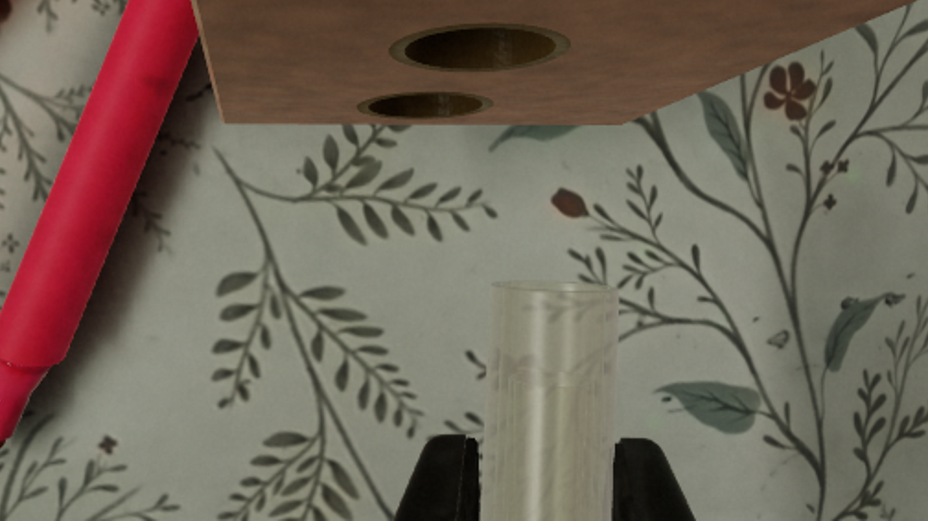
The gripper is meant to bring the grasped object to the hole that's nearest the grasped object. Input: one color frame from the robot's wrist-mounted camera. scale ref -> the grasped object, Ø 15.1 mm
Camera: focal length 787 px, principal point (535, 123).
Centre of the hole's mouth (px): (480, 50)
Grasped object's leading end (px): (554, 285)
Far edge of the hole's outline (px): (484, 68)
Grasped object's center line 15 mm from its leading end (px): (550, 418)
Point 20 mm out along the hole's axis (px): (488, 216)
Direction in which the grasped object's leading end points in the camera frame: [0.04, -0.99, 0.13]
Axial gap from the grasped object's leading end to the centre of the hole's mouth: 28.4 mm
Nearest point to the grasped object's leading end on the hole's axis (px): (491, 289)
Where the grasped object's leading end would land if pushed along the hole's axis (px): (540, 51)
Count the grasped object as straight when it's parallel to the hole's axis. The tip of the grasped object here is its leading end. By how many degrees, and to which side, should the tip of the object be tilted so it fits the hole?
5° to the left
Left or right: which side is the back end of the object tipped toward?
Left
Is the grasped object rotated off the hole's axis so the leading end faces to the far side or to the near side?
Near side
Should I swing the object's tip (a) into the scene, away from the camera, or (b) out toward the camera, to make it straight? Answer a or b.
a
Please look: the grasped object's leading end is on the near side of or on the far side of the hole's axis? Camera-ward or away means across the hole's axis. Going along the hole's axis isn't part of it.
Far side
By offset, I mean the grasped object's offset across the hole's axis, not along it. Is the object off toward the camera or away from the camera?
away from the camera
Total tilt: 6 degrees
